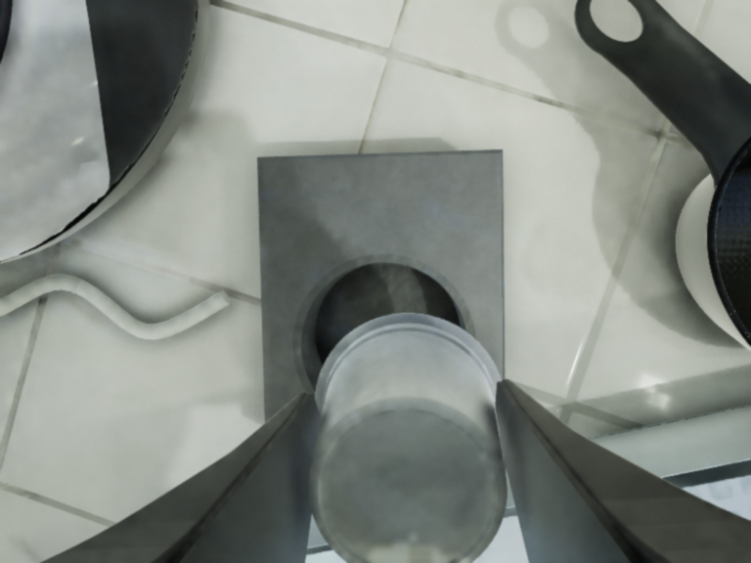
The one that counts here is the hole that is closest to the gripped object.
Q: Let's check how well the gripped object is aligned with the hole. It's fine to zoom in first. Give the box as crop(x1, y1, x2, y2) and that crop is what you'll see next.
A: crop(230, 213, 580, 563)
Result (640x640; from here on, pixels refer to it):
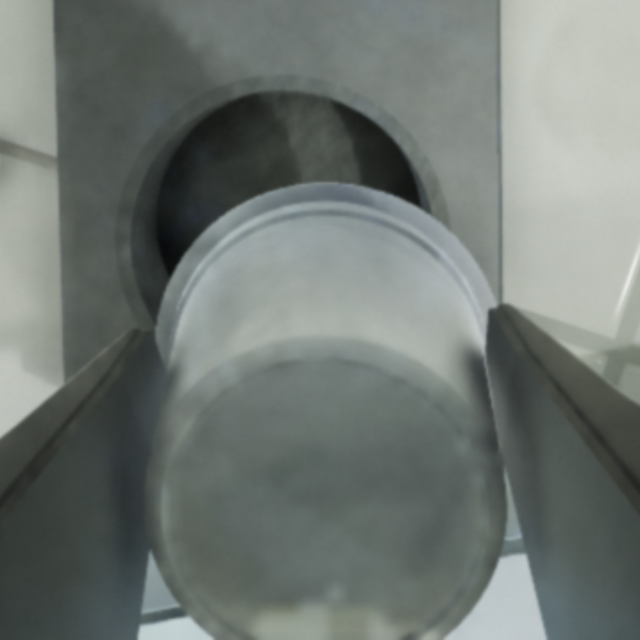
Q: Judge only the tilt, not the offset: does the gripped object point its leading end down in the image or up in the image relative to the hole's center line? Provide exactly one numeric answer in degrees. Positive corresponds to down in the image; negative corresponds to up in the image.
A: -6
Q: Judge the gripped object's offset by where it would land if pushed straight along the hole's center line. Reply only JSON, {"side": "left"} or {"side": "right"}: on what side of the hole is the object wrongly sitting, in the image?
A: {"side": "right"}
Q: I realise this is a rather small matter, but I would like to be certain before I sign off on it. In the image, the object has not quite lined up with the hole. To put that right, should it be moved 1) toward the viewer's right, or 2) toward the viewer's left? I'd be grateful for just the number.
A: 2
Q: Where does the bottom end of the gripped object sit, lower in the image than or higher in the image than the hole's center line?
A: lower
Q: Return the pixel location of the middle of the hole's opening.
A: (281, 243)
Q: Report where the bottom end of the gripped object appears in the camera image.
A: (327, 352)
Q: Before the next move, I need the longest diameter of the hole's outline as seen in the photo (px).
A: 306 px
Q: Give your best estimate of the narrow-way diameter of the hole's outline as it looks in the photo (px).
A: 300 px
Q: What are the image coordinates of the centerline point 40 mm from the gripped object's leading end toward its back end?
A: (322, 485)
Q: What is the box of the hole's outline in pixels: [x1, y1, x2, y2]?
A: [130, 90, 434, 393]
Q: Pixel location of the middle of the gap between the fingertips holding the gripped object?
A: (315, 337)
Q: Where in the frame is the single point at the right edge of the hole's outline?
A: (435, 244)
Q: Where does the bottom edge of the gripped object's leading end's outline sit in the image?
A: (327, 515)
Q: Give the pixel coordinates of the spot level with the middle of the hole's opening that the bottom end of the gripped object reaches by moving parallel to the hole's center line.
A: (328, 298)
